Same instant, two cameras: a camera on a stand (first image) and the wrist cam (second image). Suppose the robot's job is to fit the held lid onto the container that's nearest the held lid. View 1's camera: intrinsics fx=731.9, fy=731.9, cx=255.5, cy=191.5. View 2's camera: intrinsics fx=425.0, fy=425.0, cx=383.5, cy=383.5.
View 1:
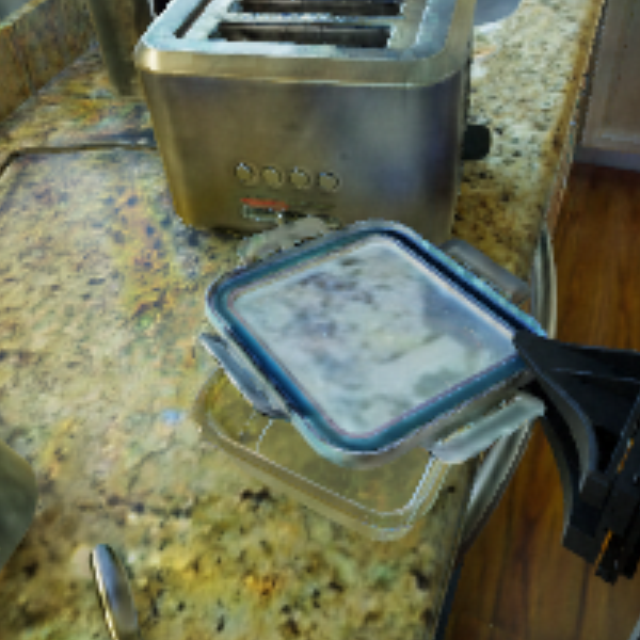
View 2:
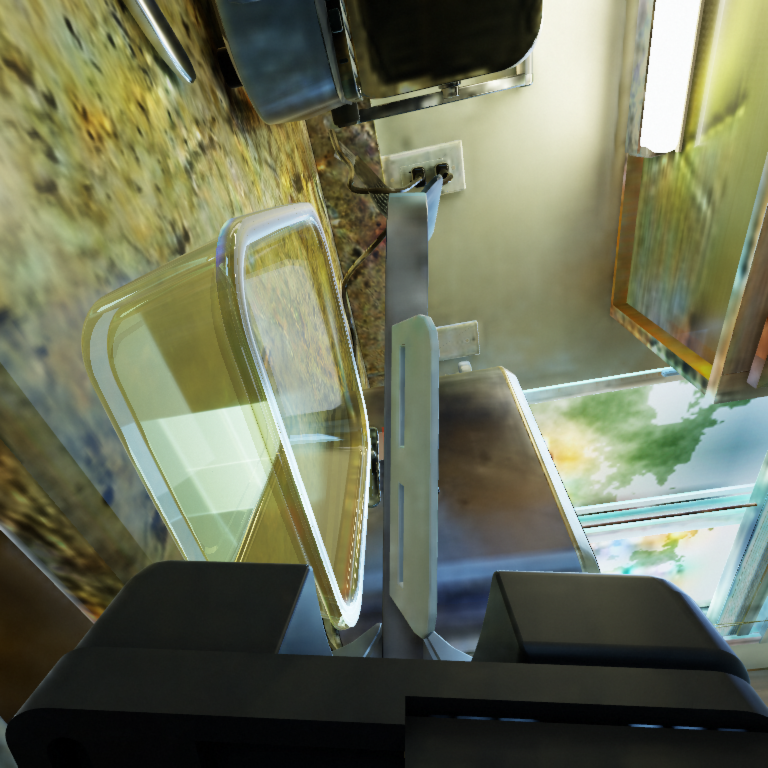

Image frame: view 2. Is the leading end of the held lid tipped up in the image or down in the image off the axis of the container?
Up
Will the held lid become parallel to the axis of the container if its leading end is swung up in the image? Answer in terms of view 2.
No
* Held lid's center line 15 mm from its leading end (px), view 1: (370, 311)
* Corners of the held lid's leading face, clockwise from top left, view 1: (190, 299), (385, 223), (567, 360), (344, 489)
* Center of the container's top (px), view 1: (344, 376)
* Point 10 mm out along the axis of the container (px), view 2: (354, 381)
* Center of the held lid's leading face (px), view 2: (392, 429)
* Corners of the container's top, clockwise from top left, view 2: (206, 228), (316, 197), (372, 432), (358, 664)
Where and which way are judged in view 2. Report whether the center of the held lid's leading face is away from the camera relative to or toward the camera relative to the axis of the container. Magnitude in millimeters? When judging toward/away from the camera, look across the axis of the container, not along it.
Can't tell exactly from this view: probably between 2.0 mm toward and 8.0 mm away. I'd look again from closer, or from another side.
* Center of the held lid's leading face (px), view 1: (369, 328)
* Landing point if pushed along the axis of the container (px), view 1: (370, 351)
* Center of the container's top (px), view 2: (333, 385)
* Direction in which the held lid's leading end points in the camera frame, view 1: [0.01, 0.84, 0.54]
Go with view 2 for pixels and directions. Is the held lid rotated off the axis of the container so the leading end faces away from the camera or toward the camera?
Toward
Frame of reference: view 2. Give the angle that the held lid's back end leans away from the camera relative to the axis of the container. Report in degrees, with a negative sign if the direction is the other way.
2.6
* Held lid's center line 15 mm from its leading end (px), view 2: (423, 429)
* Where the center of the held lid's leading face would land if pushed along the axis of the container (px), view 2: (344, 436)
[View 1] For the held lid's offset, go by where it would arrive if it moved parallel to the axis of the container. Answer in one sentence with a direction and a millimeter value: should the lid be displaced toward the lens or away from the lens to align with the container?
It should be displaced 19.1 mm toward the lens.
